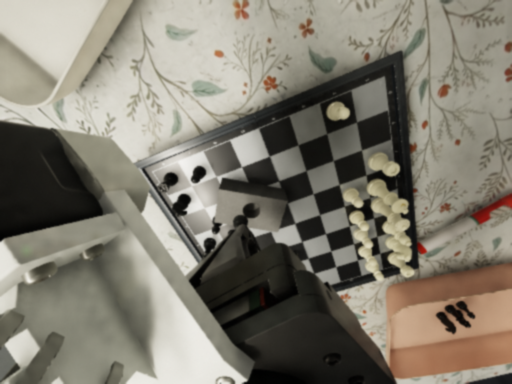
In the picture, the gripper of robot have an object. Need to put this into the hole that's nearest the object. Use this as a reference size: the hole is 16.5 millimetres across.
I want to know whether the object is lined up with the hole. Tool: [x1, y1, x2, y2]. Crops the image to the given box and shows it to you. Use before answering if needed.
[170, 180, 270, 280]
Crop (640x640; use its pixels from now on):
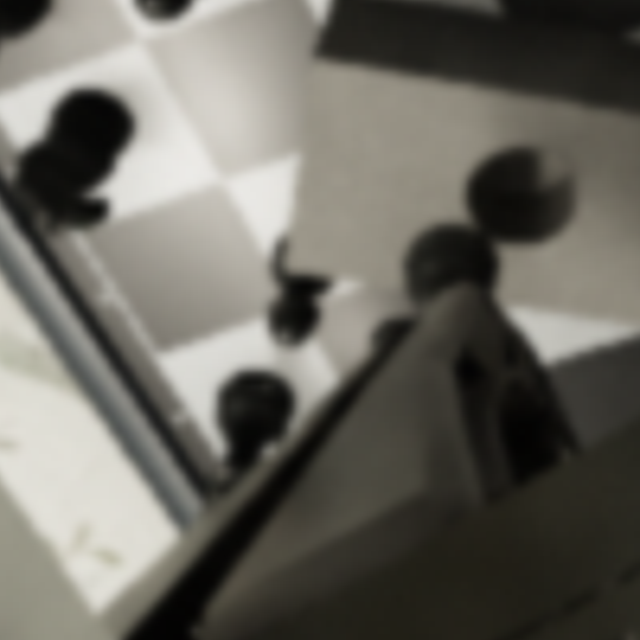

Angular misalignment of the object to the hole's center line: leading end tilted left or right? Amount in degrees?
Can't tell exactly from this view: somewhere between 11° left and 23° right. I'd look again from closer, or from another side.

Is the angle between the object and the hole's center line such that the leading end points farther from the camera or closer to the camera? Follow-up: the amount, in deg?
Hard to tell from this view: somewhere between 13° closer and 21° farther. A closer look or another angle would help.

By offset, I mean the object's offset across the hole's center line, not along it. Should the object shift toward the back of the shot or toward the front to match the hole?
Toward the back

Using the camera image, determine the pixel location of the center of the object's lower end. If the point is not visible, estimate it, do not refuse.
(452, 261)

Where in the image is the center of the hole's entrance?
(521, 197)

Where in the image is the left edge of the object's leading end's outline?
(404, 260)

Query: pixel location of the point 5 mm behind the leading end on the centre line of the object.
(450, 283)

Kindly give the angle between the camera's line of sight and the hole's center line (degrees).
31°

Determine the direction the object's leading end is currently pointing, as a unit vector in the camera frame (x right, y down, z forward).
[-0.02, -0.43, 0.90]

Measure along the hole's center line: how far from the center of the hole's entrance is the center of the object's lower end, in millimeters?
21.9 mm

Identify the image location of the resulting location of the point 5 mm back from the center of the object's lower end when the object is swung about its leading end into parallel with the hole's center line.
(450, 283)

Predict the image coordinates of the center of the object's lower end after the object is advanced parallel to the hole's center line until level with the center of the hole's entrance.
(458, 175)
